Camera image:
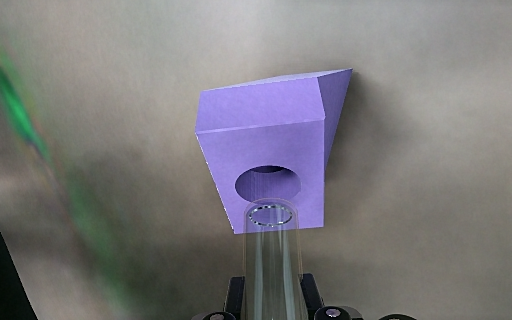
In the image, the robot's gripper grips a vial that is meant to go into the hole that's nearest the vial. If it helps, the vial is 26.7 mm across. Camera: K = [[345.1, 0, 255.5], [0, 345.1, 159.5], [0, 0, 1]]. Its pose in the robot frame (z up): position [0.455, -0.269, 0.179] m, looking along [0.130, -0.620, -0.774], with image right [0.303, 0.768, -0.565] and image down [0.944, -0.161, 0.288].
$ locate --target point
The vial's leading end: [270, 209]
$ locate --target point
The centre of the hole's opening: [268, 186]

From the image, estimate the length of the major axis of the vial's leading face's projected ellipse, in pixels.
51 px
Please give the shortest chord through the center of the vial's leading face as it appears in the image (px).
24 px
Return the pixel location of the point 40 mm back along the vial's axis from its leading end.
[273, 291]
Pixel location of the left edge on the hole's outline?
[235, 187]
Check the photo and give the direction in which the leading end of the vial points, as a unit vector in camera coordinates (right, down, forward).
[0.00, -0.81, 0.58]
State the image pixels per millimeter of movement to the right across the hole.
2.2
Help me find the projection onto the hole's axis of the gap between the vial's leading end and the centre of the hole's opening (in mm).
1.2 mm
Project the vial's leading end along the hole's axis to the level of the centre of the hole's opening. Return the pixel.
[270, 207]
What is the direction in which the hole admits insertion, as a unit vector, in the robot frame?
[-0.64, -0.29, -0.71]
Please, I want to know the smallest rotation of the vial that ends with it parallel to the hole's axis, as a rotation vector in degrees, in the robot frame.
[-2, -3, 3]
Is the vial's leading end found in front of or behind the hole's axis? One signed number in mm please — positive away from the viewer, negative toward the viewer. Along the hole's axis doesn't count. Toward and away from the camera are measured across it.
17.6
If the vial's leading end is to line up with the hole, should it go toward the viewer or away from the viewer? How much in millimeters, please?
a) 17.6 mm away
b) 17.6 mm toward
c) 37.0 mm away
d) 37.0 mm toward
b
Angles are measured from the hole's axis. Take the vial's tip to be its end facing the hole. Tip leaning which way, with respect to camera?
Toward the camera.
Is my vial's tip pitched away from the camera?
No.
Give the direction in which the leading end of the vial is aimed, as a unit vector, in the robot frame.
[-0.69, -0.23, -0.68]
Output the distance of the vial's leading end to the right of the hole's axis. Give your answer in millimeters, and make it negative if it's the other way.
0.7
